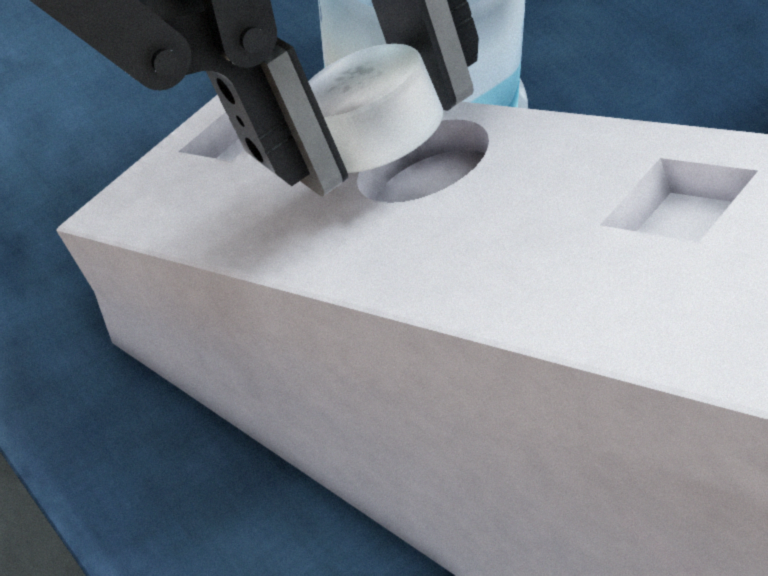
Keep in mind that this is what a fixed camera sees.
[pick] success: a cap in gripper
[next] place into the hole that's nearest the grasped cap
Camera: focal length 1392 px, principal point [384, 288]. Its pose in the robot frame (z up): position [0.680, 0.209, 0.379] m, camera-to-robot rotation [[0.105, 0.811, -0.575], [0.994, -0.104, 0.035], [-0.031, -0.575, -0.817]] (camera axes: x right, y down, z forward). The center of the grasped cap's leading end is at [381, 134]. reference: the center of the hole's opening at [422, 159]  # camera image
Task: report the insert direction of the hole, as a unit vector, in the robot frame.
[0.34, 0.29, -0.89]
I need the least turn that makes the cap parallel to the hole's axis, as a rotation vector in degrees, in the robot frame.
[-1, 2, 0]
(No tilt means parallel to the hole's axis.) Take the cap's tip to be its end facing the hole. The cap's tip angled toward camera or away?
toward
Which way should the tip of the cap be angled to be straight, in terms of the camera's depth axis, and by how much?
Away from the camera, 2°
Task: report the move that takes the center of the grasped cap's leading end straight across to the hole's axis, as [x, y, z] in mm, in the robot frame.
[-3.7, 5.8, 0.5]
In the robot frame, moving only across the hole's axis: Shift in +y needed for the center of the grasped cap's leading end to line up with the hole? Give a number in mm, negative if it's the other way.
+6
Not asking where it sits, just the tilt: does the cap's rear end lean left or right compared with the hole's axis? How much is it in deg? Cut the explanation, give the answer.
left, 1°
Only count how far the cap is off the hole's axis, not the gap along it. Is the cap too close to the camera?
Yes.
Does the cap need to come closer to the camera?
No.
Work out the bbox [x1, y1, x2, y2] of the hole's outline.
[357, 119, 488, 202]
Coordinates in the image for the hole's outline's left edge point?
[358, 187]
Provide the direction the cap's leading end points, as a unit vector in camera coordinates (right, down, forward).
[0.37, 0.77, 0.52]
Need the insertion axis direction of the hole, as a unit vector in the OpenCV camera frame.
[0.35, 0.76, 0.55]
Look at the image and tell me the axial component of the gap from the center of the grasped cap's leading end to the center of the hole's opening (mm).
12 mm
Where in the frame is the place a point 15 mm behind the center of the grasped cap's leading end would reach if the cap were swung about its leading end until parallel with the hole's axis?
[357, 78]
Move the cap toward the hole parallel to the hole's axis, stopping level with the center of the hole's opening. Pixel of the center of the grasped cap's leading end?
[399, 175]
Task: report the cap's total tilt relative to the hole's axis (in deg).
2°
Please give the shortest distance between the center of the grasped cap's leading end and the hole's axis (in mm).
7 mm
